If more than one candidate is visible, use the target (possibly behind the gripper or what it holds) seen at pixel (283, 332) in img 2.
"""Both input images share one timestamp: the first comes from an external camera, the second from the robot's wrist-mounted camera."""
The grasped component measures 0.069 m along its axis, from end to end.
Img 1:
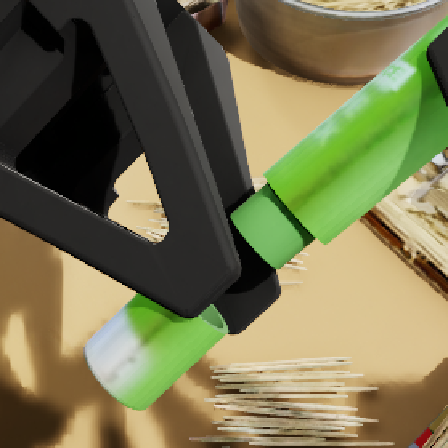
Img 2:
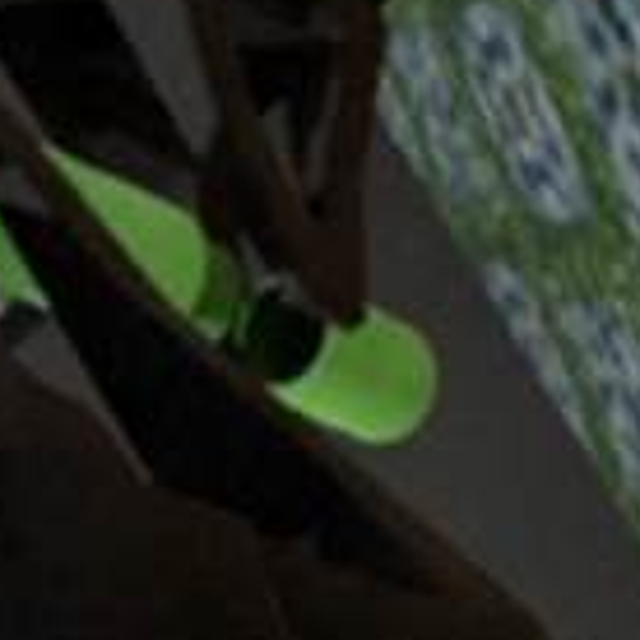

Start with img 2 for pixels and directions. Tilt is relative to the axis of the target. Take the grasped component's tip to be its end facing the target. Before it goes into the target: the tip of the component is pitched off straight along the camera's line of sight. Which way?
Away from the lens
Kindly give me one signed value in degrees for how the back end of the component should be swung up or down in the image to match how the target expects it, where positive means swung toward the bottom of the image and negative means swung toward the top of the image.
-2°
